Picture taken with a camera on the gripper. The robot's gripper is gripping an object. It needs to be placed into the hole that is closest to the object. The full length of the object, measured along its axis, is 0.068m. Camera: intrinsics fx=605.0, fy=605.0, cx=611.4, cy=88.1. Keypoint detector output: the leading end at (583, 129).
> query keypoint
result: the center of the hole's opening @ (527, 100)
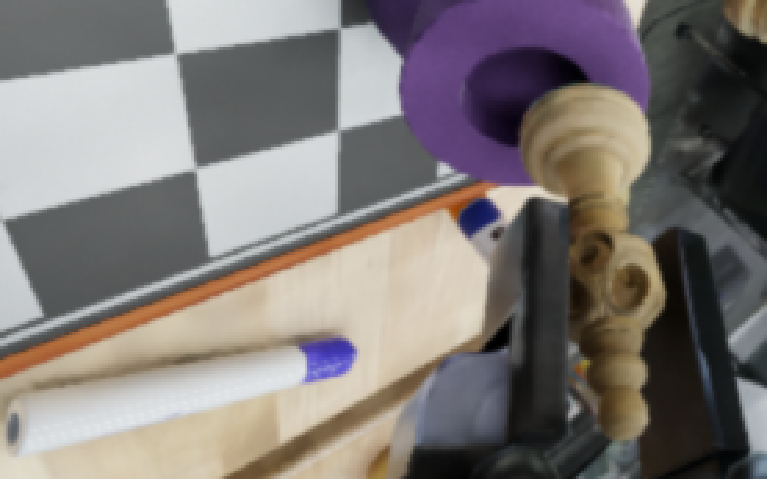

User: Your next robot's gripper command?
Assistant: Shift the object 12.6 mm left and 1.9 mm toward the camera. Then push it straight in.
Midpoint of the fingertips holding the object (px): (600, 235)
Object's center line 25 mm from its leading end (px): (593, 209)
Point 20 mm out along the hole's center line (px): (528, 157)
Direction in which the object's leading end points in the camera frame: [-0.11, -0.58, 0.81]
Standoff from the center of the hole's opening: 10.2 mm
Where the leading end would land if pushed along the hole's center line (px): (580, 102)
